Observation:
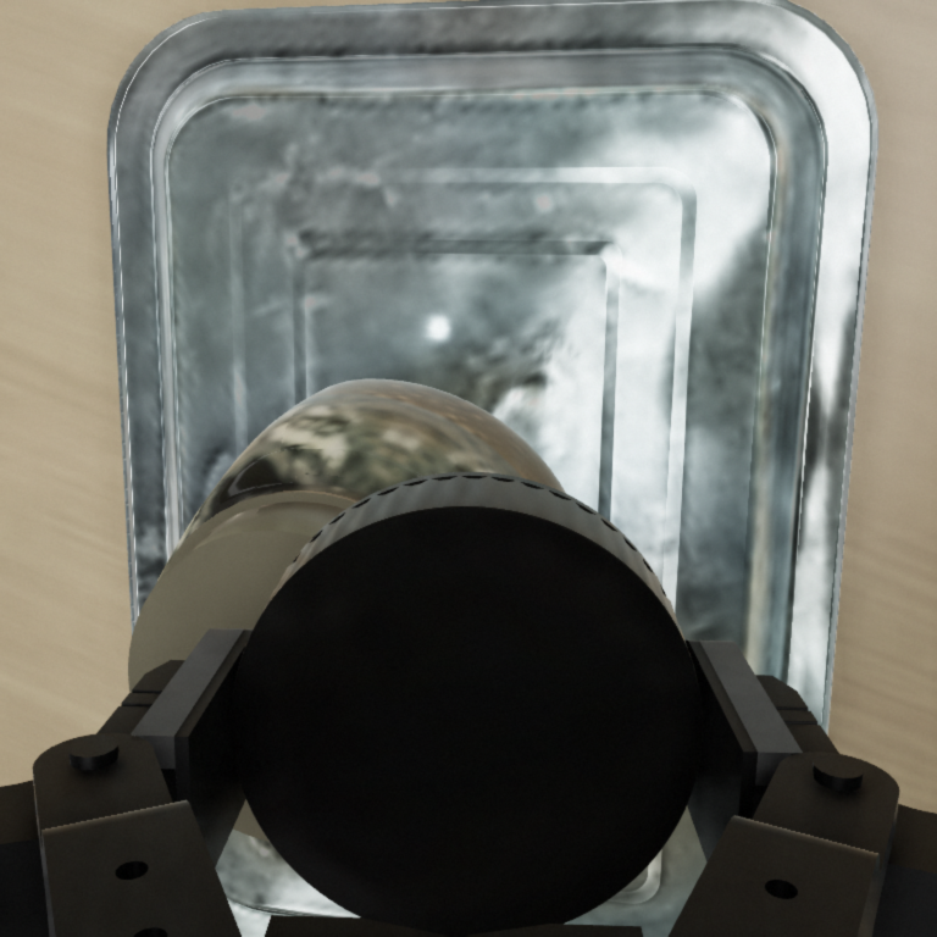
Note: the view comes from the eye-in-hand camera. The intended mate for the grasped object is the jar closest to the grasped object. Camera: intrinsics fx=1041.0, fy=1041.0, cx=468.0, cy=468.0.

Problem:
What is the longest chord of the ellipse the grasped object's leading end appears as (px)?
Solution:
420 px

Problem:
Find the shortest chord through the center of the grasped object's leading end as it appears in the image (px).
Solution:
390 px

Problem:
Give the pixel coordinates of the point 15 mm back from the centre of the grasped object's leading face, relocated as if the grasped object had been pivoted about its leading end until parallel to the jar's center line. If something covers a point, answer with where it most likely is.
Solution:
(448, 717)

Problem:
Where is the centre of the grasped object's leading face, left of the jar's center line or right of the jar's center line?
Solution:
right

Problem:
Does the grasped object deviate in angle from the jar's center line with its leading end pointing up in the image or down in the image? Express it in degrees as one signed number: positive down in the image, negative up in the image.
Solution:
-2

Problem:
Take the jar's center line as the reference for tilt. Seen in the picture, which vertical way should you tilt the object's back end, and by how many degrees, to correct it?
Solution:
Up, 2°

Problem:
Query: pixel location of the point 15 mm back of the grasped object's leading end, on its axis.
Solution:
(468, 721)

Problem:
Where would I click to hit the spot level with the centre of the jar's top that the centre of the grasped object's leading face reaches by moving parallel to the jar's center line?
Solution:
(479, 658)

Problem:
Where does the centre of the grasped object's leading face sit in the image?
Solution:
(470, 676)

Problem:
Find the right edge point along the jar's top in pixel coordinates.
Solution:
(445, 706)

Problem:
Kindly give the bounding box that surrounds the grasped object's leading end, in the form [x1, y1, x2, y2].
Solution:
[262, 471, 681, 863]

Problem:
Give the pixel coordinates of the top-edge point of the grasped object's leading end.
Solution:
(470, 471)

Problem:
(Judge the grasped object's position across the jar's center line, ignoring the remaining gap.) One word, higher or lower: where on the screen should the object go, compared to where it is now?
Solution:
lower

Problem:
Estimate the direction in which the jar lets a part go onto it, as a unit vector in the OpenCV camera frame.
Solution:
[0.20, -0.19, 0.96]

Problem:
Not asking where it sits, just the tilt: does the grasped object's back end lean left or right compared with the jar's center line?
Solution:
right

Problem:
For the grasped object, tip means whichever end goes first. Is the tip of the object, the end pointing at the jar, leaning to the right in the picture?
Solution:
No

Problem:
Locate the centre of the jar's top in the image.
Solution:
(281, 692)
